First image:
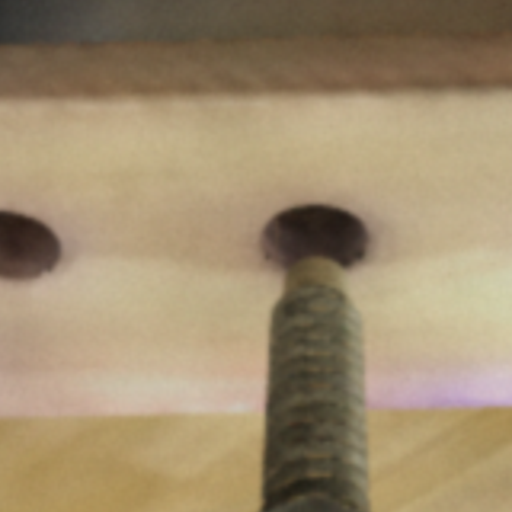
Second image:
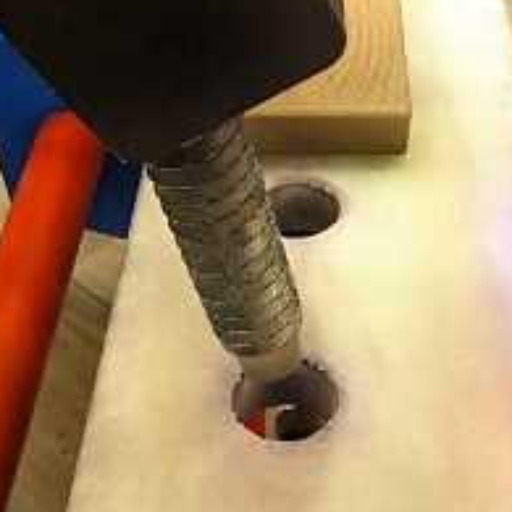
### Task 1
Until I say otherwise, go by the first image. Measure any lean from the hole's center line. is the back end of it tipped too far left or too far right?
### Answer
left

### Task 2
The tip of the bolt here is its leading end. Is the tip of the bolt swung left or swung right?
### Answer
It's swung right.

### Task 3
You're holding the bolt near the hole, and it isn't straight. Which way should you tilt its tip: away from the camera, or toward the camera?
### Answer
toward

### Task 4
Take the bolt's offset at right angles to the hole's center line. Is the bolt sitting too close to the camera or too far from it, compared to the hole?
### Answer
Too close

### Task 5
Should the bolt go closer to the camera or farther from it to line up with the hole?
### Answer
Farther

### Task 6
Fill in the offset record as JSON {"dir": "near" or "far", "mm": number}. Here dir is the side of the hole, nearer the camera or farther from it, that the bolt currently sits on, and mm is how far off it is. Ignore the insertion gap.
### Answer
{"dir": "near", "mm": 1.5}
